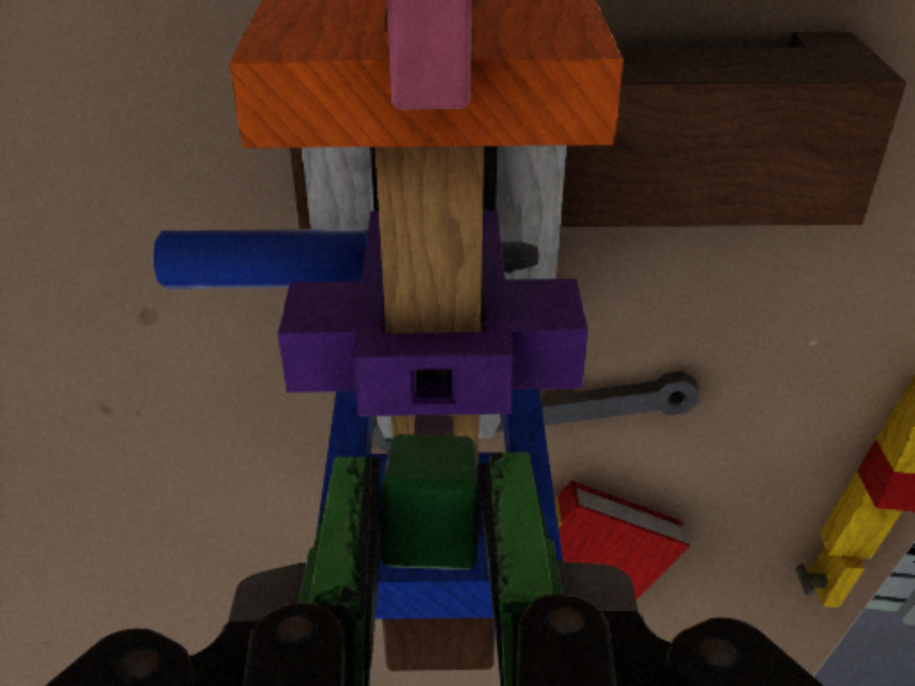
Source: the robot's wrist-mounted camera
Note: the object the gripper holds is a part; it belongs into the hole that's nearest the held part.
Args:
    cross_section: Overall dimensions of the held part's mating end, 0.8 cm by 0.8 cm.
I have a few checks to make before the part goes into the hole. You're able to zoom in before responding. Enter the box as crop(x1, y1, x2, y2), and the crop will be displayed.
crop(280, 270, 560, 550)
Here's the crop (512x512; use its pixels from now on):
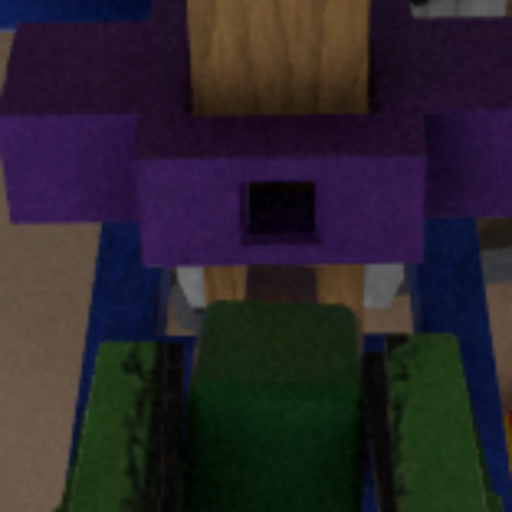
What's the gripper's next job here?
Tilt the part's rear end 24 deg away from the camera, pivoting on its leading end. Turn it 3 deg counterclockwise, as seen from its rear end. Then slide it straight in.
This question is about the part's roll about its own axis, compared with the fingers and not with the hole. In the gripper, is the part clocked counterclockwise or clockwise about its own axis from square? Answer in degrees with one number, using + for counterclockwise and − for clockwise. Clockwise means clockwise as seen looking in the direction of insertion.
-2
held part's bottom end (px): [281, 284]
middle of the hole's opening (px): [281, 212]
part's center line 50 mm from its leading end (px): [274, 461]
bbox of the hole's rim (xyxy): [242, 183, 319, 241]
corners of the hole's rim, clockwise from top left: [242, 184], [318, 183], [319, 240], [245, 241]
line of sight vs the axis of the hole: 40 deg
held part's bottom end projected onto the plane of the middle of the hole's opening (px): [281, 214]
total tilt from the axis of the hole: 24 deg
